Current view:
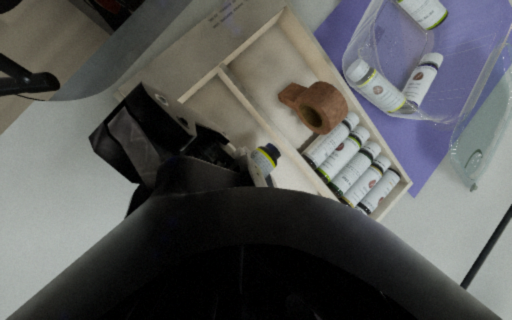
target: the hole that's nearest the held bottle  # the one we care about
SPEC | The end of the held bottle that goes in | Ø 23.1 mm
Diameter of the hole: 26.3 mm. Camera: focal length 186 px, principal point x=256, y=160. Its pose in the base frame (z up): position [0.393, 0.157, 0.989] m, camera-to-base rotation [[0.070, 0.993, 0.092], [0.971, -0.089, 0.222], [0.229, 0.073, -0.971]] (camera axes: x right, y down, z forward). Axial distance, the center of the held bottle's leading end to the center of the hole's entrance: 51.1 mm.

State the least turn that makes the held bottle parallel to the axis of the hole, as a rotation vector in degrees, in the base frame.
[5, 4, 0]
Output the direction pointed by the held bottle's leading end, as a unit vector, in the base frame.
[-0.59, 0.80, -0.10]
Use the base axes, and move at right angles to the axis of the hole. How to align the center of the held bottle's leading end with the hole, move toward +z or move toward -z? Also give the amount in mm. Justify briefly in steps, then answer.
Move toward the bottom of the picture ≈ 0.3 mm, along [0.78, 0.58, 0.23]
Move away from the viewer ≈ 9.3 mm, along [0.19, 0.14, -0.97]
z: 0.3 × 0.23 + 9.3 × -0.97 = -9.0 mm
Answer: -z, 9.0 mm
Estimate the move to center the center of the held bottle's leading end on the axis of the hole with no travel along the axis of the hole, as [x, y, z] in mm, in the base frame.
[2.0, 1.4, -8.9]
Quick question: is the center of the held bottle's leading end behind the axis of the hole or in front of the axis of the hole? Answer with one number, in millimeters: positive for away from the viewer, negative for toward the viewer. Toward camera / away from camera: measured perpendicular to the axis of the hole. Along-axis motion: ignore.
-9.3
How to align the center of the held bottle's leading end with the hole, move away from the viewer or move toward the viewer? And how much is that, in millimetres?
away, 9.3 mm
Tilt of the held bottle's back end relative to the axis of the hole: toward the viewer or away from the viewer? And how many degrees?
toward, 6°
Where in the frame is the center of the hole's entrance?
x=311, y=116
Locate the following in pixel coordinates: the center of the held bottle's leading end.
x=274, y=149
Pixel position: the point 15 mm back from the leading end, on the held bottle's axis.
x=262, y=161
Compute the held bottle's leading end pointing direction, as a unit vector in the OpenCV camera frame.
[0.71, -0.67, 0.22]
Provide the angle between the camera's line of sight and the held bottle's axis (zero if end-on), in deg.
71°
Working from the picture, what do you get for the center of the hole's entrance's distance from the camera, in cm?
19.2 cm
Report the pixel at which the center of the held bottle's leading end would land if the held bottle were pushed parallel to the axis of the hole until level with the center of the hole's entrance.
x=314, y=113
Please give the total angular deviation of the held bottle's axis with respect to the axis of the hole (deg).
6°
